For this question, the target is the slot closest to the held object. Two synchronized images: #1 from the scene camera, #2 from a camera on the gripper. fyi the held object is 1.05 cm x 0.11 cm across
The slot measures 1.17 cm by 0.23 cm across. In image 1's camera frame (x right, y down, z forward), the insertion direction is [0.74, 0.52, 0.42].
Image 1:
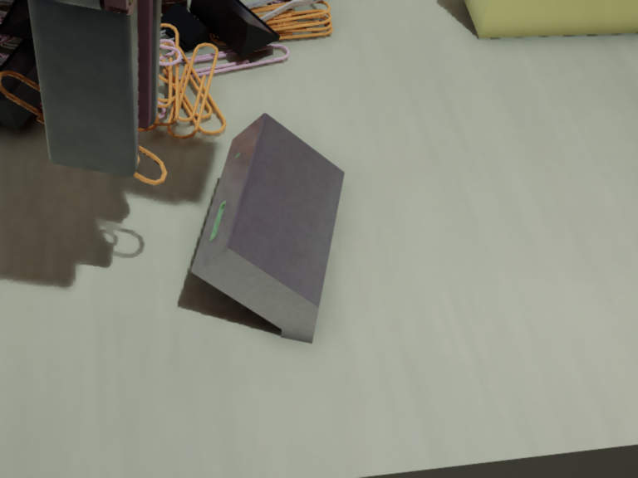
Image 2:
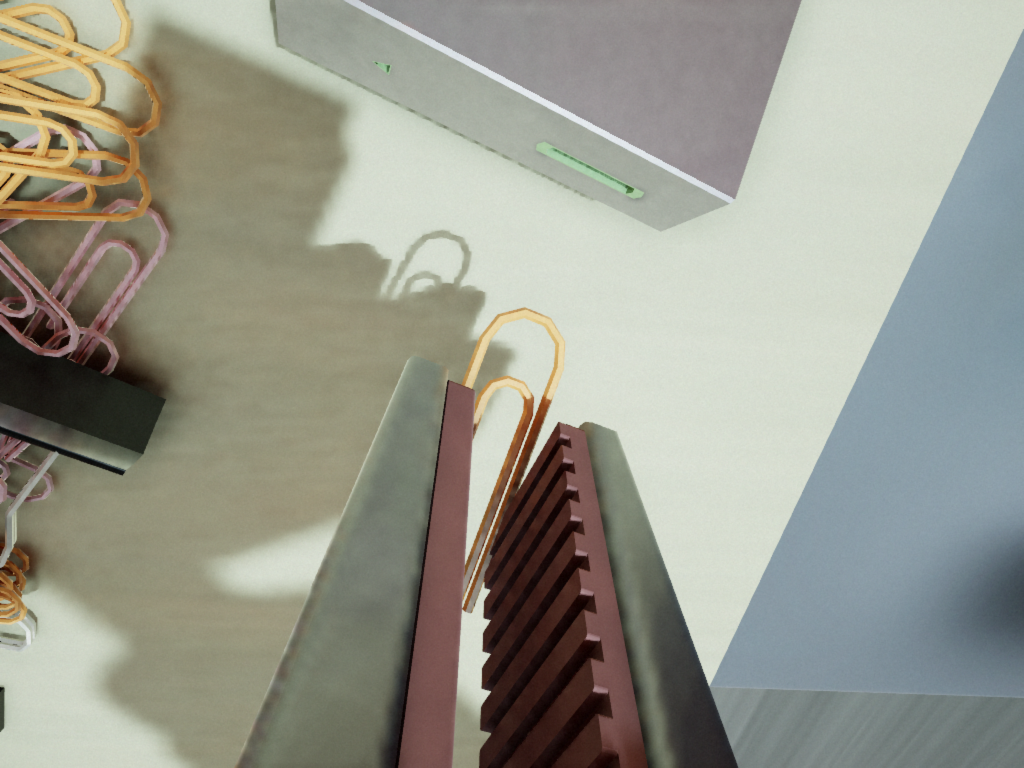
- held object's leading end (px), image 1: (165, 177)
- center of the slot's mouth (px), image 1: (217, 220)
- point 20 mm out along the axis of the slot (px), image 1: (156, 178)
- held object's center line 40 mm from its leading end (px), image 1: (23, 93)
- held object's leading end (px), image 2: (537, 312)
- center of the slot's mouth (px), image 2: (590, 171)
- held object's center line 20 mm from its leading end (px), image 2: (475, 478)
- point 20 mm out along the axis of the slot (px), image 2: (534, 329)
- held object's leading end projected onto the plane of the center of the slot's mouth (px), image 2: (590, 164)
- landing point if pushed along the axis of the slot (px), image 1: (221, 215)
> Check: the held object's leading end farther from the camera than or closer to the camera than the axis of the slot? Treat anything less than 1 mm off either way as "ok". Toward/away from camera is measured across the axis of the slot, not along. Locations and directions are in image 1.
ok
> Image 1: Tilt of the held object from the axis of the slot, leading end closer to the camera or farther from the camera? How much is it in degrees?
closer, 3 degrees
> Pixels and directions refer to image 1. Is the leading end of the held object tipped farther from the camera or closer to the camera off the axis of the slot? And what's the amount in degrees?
closer, 3 degrees
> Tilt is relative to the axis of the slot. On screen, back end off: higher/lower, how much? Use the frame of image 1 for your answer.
Lower, 3°
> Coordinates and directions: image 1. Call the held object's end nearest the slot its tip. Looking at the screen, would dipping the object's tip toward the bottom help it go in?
Yes
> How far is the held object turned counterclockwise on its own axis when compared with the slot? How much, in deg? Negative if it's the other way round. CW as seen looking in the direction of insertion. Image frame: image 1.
4
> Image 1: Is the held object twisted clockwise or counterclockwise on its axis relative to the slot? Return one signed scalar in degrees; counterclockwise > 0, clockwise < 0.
4
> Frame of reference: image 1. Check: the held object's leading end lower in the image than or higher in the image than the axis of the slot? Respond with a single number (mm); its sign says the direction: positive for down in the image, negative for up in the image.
-1.5
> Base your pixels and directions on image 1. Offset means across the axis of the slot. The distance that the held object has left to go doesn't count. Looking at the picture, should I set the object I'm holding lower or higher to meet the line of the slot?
lower
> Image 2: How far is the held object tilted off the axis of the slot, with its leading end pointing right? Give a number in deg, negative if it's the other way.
1
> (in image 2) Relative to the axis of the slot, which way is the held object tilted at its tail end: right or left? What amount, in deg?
left, 1 degree
